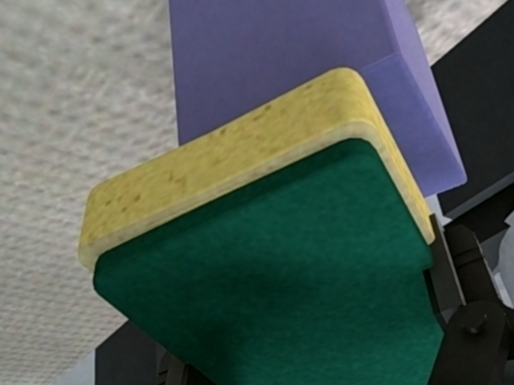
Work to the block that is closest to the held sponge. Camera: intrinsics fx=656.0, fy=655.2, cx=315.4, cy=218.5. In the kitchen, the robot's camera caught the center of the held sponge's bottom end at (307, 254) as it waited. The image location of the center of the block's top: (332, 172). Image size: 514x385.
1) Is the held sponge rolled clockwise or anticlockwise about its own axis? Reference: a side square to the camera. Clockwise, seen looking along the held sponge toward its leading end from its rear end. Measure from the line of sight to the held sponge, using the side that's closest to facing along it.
Anticlockwise
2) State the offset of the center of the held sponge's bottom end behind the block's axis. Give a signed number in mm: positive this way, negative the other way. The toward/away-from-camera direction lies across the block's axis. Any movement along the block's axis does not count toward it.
-5.5
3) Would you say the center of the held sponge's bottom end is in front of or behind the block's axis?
In front
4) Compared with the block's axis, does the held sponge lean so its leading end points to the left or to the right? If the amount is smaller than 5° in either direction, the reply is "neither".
neither
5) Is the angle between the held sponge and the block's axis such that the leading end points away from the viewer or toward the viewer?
Away
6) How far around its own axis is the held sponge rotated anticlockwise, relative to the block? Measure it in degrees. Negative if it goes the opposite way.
-1
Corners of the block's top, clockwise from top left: (168, 159), (402, 54), (470, 183), (286, 251)
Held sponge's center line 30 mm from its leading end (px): (320, 341)
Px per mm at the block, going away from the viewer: 1.8
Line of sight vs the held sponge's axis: 48°
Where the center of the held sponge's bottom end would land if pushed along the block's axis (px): (293, 169)
